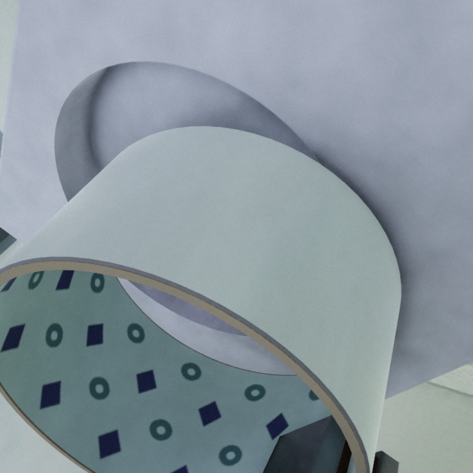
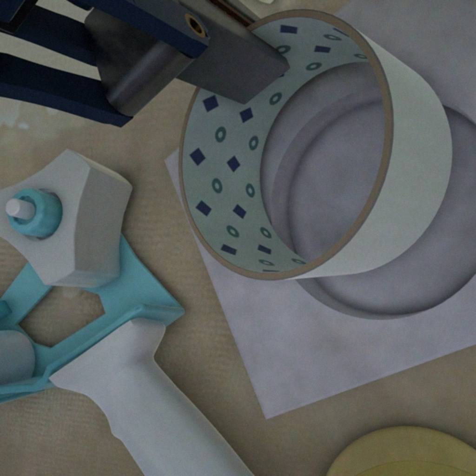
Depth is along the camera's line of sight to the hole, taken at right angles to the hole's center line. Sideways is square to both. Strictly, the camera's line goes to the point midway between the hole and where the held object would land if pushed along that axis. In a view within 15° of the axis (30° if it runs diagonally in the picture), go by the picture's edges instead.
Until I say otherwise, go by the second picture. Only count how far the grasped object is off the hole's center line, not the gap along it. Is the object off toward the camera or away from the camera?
away from the camera
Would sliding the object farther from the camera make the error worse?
Yes
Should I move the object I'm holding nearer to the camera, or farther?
I should move it nearer.
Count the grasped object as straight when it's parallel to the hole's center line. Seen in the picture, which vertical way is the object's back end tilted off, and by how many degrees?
Down, 2°
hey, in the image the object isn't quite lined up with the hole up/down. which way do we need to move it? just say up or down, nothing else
down
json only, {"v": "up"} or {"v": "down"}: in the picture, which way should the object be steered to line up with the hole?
{"v": "down"}
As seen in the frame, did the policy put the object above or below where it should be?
Above
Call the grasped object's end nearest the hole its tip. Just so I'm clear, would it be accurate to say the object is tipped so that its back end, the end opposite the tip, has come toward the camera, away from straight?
No
